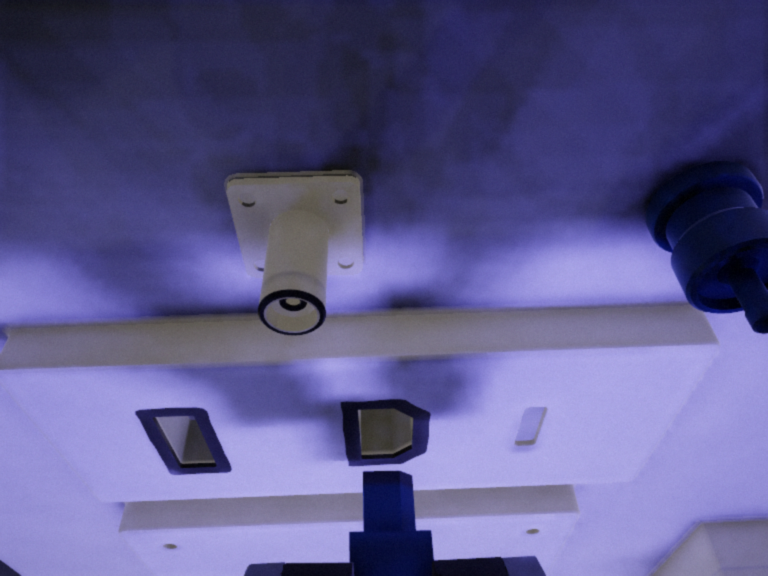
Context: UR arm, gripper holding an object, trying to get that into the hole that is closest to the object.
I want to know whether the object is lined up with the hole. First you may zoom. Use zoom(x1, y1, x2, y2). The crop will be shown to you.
zoom(190, 276, 490, 576)
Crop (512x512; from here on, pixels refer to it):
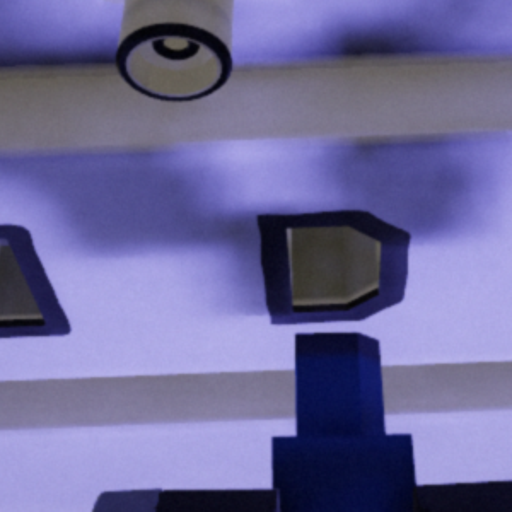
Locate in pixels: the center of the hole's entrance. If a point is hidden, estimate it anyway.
(334, 271)
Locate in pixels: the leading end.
(338, 365)
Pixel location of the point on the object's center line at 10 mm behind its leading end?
(342, 467)
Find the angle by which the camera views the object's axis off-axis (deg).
68 degrees
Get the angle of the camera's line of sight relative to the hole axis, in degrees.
61 degrees
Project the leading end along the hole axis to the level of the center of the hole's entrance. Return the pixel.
(334, 270)
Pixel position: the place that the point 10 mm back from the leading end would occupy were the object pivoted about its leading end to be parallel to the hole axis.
(342, 465)
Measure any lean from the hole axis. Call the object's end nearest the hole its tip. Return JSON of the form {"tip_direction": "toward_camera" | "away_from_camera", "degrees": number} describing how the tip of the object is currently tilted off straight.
{"tip_direction": "toward_camera", "degrees": 3}
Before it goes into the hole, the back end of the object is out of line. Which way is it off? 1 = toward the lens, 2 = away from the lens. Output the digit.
2
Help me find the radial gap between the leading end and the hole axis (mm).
0 mm
